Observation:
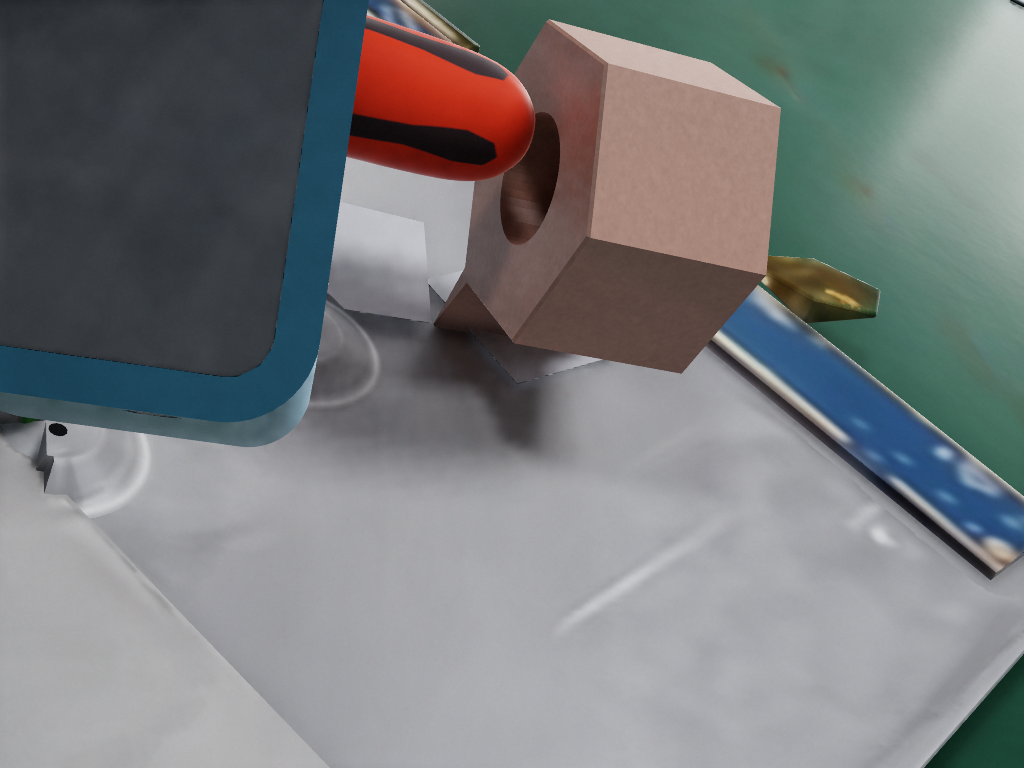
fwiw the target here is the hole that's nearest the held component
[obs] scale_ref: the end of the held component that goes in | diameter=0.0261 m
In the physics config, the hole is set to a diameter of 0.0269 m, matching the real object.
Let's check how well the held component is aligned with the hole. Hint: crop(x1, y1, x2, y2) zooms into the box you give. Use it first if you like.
crop(300, 0, 680, 380)
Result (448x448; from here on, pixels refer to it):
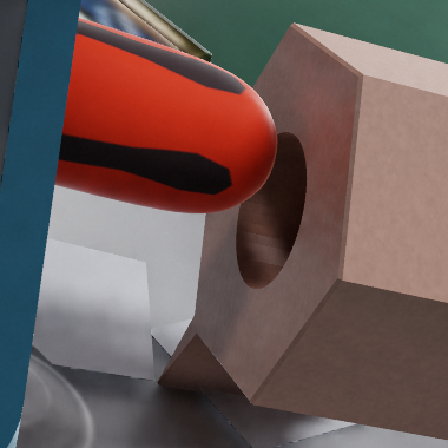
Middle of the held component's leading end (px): [261, 157]
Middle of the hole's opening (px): [270, 210]
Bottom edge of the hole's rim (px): [252, 288]
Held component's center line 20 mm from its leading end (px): [157, 128]
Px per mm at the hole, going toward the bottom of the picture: 6.0
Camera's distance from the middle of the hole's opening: 35.3 cm
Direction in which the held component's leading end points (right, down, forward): [0.85, 0.17, 0.50]
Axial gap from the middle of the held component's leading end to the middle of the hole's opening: 4 mm
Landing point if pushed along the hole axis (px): [284, 163]
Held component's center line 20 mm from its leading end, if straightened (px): [151, 131]

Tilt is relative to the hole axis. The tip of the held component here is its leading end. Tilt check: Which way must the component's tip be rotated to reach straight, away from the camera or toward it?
The tip must be rotated 5° toward the camera.

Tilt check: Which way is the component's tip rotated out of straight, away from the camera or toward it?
The tip is rotated 5° away from the camera.

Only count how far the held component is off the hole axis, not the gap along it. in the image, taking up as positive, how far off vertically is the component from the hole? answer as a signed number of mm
+8 mm

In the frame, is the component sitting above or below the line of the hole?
Above

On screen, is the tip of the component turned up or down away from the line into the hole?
down

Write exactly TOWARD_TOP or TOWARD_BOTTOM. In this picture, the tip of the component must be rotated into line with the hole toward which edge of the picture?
TOWARD_TOP

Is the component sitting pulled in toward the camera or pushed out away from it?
Pulled in toward the camera, 1 mm.

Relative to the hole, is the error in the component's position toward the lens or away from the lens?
Toward the lens
